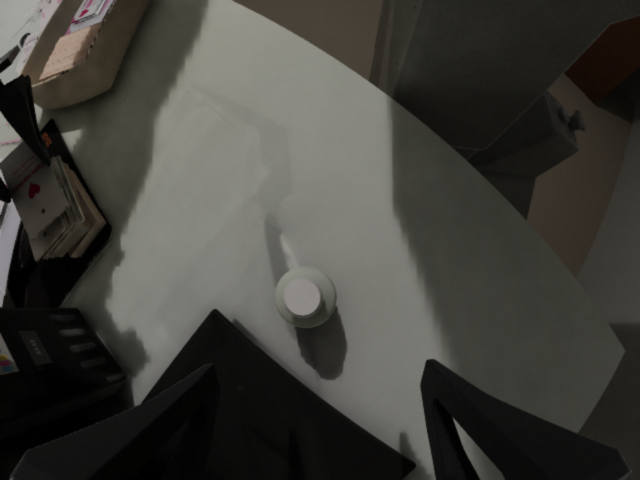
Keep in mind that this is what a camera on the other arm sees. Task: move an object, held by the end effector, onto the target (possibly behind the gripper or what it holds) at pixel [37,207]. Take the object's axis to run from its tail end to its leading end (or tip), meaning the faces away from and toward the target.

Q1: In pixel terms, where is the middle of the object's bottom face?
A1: [31, 184]
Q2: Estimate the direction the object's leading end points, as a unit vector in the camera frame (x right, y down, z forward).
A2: [-0.31, 0.12, 0.94]
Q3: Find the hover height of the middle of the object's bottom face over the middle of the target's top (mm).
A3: 21
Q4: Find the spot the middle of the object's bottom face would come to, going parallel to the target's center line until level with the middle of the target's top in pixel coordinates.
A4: [47, 190]
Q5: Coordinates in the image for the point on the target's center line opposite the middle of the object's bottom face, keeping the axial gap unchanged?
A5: [21, 201]
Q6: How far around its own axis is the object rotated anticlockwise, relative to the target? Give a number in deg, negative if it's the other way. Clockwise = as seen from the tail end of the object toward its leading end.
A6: 3
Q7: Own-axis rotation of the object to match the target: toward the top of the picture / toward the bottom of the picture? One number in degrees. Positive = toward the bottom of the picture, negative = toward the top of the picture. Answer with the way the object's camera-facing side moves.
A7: 3
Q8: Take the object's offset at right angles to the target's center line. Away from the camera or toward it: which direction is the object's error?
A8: Toward the camera.
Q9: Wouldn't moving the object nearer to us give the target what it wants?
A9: No
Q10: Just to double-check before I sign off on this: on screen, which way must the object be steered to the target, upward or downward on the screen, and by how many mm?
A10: Downward, 18 mm
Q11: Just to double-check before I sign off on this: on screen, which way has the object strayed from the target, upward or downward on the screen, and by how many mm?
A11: Upward, 18 mm
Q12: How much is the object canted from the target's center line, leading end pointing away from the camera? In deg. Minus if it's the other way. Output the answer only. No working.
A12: 18
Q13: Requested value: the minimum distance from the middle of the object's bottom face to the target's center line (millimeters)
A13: 19
